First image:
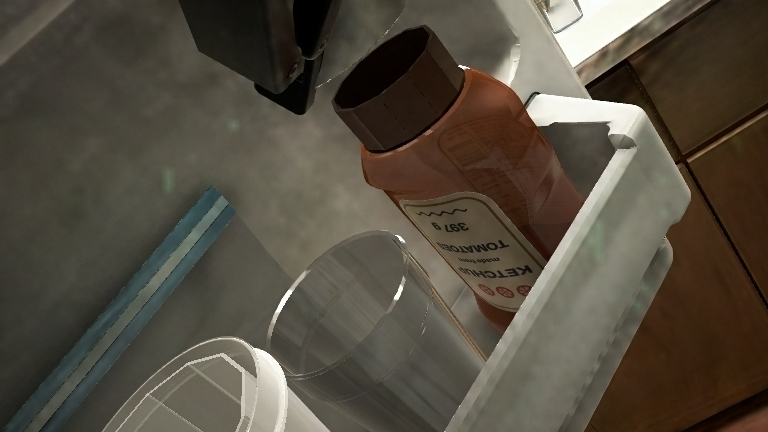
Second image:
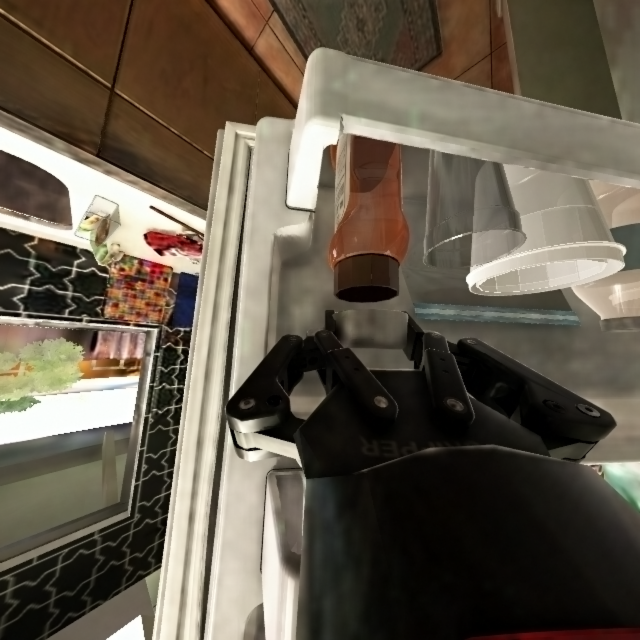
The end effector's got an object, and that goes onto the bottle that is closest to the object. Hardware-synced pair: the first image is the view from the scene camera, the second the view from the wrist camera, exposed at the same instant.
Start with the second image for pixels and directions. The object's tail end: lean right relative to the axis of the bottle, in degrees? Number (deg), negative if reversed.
-1
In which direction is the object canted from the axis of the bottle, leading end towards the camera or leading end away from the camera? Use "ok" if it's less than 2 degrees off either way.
ok
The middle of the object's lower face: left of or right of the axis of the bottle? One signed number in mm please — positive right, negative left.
2.2
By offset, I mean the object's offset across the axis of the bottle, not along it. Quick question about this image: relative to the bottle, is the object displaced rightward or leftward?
It's displaced rightward.
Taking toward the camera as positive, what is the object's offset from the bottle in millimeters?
-2.4 mm
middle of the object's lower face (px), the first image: (348, 42)
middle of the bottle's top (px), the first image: (380, 67)
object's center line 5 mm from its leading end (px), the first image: (340, 31)
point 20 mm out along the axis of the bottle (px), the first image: (347, 25)
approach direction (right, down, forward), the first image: [0.60, 0.65, 0.46]
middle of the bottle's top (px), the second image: (365, 295)
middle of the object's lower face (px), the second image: (368, 315)
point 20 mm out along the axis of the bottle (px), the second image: (365, 321)
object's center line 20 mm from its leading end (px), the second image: (368, 342)
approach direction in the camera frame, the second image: [0.03, -0.99, 0.15]
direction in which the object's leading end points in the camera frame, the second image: [0.04, -0.99, 0.14]
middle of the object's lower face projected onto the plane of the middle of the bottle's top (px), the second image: (368, 296)
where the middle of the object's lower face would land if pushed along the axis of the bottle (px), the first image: (373, 72)
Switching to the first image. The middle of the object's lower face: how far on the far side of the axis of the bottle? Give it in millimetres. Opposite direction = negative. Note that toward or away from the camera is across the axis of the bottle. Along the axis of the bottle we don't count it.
-0.2
